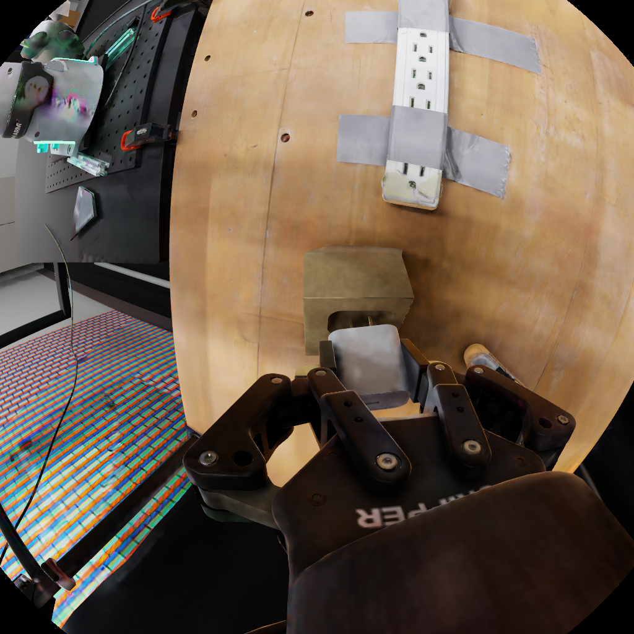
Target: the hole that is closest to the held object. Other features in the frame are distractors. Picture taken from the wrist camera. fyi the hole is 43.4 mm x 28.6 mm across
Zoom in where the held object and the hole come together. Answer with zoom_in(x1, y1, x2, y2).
zoom_in(300, 280, 470, 450)
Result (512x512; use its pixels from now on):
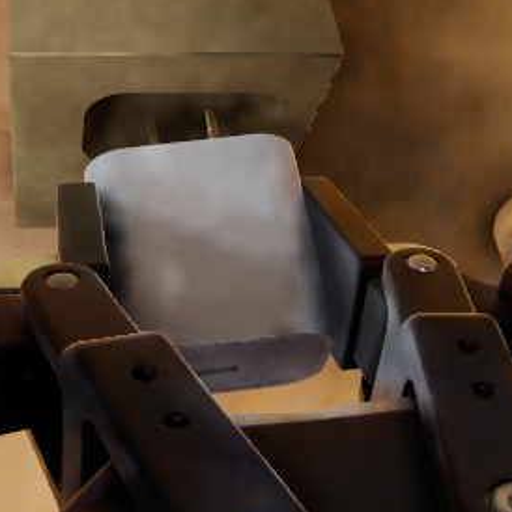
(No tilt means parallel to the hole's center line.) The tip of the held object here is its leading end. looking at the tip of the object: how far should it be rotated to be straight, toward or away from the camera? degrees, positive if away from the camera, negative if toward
-3.4°
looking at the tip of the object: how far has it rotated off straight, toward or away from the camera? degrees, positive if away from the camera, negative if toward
+3.4°
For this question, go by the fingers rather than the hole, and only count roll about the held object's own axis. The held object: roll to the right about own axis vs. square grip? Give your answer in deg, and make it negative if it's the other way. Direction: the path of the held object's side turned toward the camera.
-8.9
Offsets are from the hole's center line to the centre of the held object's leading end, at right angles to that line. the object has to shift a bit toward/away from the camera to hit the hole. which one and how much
away, 6 mm
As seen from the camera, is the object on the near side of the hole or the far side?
near
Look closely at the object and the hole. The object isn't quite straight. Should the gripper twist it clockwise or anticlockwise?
clockwise
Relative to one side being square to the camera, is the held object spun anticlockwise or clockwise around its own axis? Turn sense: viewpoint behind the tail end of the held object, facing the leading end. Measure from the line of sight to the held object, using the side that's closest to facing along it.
clockwise
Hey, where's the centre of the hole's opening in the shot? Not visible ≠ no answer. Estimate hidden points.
[181, 130]
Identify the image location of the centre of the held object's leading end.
[180, 116]
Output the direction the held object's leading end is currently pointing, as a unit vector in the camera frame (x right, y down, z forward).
[-0.02, -0.78, 0.62]
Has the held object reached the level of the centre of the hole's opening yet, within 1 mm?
yes
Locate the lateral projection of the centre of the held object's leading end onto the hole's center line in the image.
[181, 132]
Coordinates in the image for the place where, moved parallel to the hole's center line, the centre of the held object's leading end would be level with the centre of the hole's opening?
[180, 114]
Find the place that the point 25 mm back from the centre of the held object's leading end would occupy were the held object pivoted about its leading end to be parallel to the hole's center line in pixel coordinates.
[192, 219]
